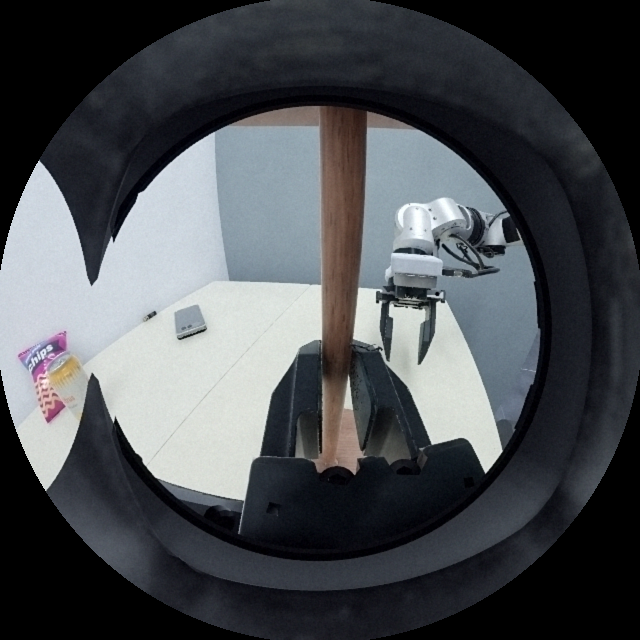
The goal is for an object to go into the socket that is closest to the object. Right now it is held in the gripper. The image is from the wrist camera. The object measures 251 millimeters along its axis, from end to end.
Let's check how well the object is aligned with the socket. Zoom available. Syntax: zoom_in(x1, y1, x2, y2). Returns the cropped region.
zoom_in(280, 390, 380, 490)
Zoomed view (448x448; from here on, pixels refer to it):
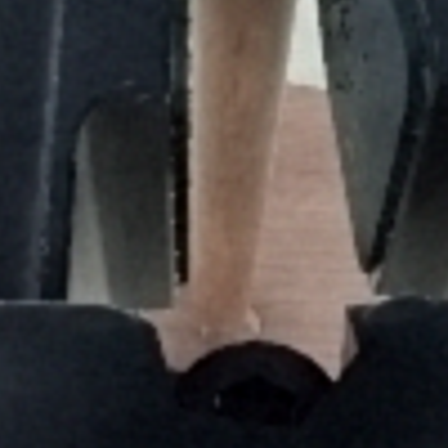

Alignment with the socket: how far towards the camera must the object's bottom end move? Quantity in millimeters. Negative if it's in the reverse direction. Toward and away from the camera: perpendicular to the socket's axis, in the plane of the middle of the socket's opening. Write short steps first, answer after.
Lower end at x=220, y=306, socket at x=230, y=324
Gap along the axis ≈ 4.0 mm
Pushed straight in, it lands at x=220, y=314
Its miss has a component of 10.0 px further from the camera
Scale that way ≈ 3.95 px/mm
Offset = 10.0 / 3.95 = 2.5 mm
Final answer: +2.5

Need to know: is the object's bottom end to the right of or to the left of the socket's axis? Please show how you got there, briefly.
Lower end at x=220, y=306, socket at x=230, y=324
Gap along the axis ≈ 4.0 mm
Pushed straight in, it lands at x=220, y=314
Its miss has a component of 9.2 px to the left
Scale that way ≈ 4.69 px/mm
Offset = 9.2 / 4.69 = 2.0 mm
Final answer: left

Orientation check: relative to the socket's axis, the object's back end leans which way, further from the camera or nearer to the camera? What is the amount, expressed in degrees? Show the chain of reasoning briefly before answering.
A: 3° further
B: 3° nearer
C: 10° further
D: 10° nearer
If it were straight, the object would be seen about 26° from end-on
It's seen about 16° from end-on
Its back end leans 26 - 16 = 10° nearer to the camera, so its lower end points further from the camera
Final answer: D
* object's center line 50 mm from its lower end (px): x=227, y=230
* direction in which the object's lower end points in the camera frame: [0.01, 0.78, 0.62]
